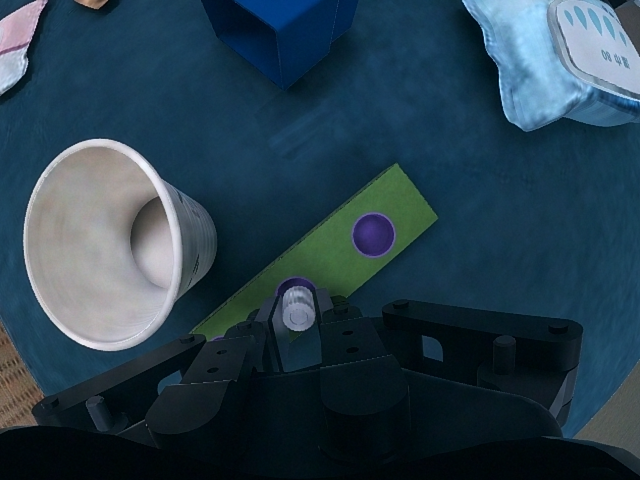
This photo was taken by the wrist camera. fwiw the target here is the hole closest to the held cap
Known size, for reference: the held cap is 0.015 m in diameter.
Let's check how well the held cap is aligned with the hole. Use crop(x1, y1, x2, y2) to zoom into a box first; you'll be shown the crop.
crop(240, 230, 340, 330)
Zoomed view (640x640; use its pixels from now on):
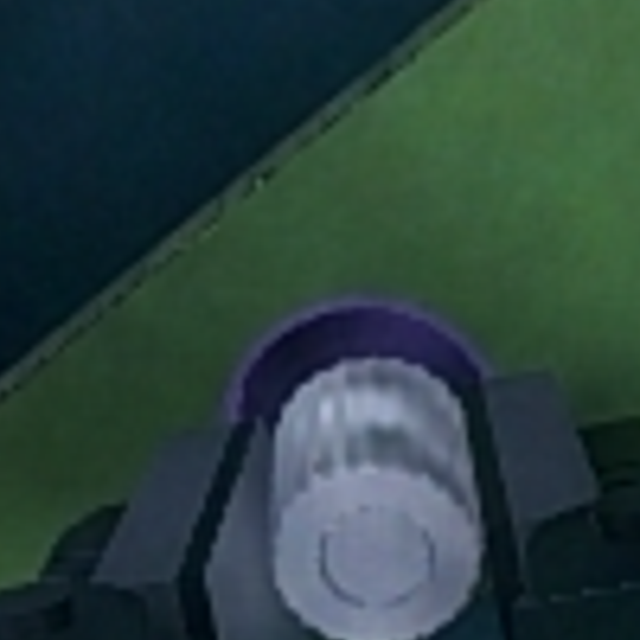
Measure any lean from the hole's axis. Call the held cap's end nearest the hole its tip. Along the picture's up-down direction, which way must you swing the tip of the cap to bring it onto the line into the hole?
Downward
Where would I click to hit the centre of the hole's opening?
[364, 440]
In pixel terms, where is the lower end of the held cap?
[375, 449]
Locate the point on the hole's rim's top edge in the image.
[362, 307]
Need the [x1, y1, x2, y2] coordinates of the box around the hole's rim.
[229, 307, 499, 568]
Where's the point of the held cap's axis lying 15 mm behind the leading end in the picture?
[375, 540]
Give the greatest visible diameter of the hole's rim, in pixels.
270 px
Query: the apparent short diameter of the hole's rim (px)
259 px
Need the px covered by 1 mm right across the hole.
13.4
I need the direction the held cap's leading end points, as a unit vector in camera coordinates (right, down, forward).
[-0.06, -0.22, 0.97]
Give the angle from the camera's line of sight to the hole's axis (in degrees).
14°
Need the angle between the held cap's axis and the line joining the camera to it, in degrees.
24°
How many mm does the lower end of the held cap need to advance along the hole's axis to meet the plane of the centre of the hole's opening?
Unclear from nearly end-on: roughly 0 to 15 mm. A look from the side would settle it.
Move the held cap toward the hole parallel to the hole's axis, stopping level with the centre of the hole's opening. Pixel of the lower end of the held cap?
[375, 443]
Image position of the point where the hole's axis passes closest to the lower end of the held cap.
[364, 446]
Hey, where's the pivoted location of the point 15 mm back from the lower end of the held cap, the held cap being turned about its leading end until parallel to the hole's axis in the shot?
[374, 503]
